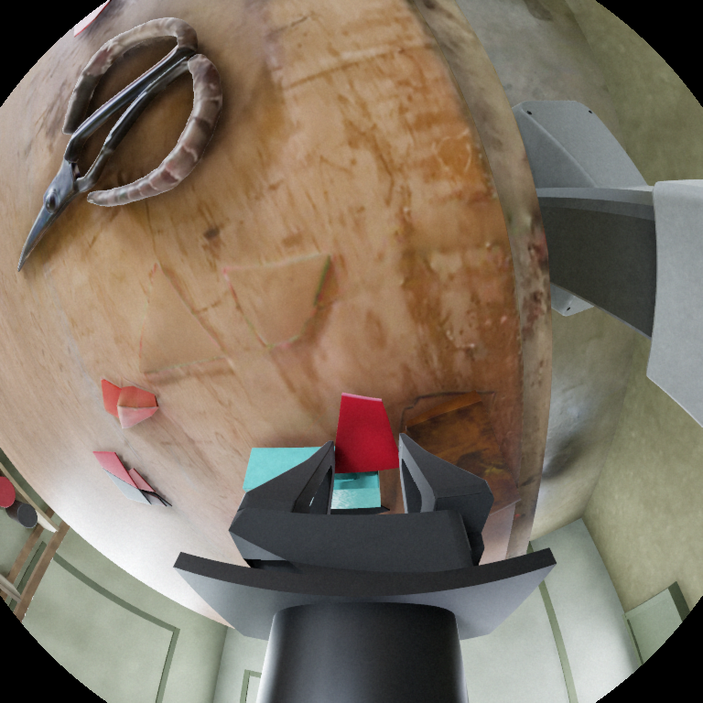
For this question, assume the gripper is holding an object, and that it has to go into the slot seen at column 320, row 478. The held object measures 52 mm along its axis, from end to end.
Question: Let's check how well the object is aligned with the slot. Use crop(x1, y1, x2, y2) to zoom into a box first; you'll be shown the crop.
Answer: crop(250, 320, 500, 570)
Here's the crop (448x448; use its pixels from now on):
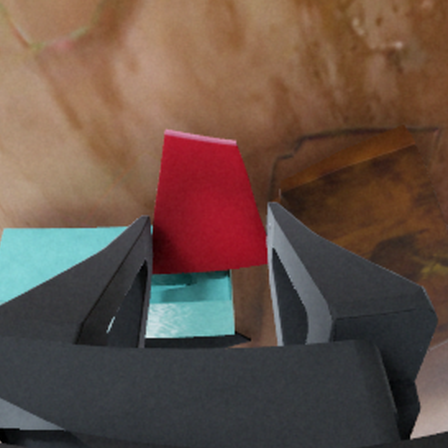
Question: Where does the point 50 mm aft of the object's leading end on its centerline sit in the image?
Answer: (195, 134)
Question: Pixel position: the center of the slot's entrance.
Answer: (127, 283)
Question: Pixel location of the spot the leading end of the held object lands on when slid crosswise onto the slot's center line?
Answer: (124, 277)
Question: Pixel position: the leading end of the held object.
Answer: (211, 270)
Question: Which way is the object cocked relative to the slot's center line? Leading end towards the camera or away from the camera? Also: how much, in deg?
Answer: towards, 21°
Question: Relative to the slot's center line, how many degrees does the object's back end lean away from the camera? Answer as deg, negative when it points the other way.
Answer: 21
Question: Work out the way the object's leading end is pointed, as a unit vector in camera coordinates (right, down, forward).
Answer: [0.11, 0.95, 0.28]
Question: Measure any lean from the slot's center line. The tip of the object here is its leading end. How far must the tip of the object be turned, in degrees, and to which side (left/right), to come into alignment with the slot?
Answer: 5 degrees, right
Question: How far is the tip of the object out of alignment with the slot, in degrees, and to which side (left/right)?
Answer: 5 degrees, left
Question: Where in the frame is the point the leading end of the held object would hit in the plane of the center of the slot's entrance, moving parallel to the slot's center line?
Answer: (212, 276)
